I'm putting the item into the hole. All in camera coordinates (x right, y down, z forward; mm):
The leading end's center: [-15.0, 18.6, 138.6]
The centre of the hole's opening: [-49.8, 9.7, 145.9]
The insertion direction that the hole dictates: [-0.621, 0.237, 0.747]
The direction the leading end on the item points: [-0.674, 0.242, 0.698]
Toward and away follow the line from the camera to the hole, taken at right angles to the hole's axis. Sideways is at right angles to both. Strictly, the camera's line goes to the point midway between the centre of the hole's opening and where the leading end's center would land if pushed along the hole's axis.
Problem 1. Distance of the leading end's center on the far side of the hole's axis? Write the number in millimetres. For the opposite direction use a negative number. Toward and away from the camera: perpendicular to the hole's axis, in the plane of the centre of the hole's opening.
17.6
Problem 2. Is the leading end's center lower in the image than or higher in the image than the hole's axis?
lower
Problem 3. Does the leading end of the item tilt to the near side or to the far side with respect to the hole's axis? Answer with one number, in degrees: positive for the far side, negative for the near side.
-4.1
